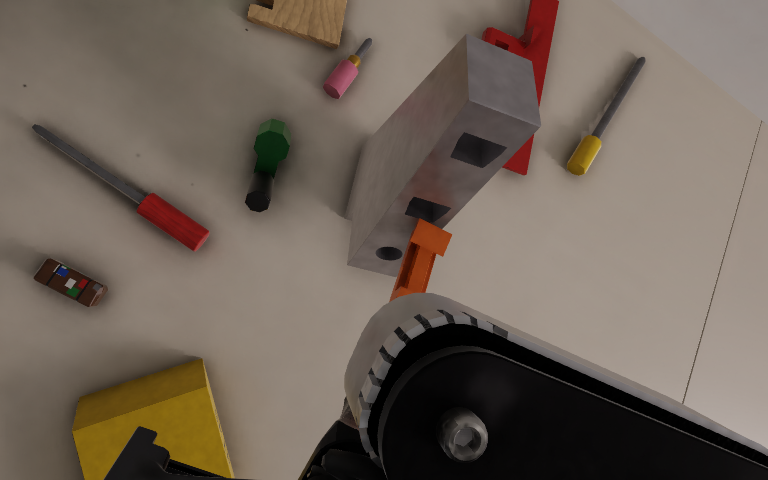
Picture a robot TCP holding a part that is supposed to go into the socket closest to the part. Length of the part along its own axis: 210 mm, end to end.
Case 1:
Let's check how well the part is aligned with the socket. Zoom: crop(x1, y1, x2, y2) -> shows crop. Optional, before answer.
crop(350, 150, 500, 300)
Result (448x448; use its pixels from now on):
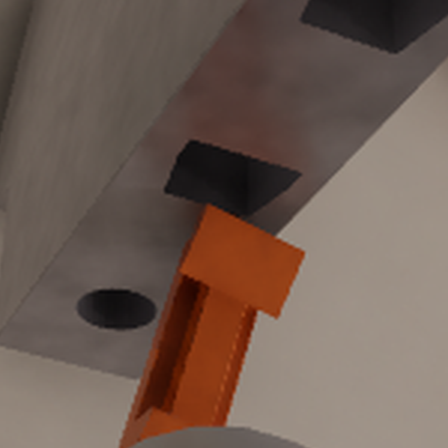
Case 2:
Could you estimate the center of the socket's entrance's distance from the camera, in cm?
26.2 cm
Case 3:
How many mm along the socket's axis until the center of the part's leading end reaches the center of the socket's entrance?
4.2 mm
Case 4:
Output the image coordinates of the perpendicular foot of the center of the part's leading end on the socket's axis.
[225, 200]
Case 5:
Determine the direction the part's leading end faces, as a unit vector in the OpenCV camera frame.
[0.29, -0.81, 0.51]
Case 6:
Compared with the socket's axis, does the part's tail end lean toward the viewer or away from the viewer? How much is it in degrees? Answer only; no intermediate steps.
toward, 1 deg
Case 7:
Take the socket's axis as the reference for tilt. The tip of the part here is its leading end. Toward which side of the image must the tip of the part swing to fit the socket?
Left
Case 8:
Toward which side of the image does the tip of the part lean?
Right
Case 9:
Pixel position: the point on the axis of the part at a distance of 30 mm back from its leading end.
[197, 383]
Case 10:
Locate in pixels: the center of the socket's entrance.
[226, 181]
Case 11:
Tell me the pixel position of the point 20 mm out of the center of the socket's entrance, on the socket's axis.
[224, 276]
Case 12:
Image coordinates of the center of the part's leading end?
[239, 245]
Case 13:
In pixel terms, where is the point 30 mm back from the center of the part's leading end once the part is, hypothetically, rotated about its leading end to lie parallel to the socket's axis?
[236, 390]
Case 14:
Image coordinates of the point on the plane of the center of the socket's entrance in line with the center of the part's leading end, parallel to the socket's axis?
[239, 226]
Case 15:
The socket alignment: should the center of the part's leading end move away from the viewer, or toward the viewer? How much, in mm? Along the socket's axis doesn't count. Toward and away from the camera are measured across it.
toward, 14.3 mm
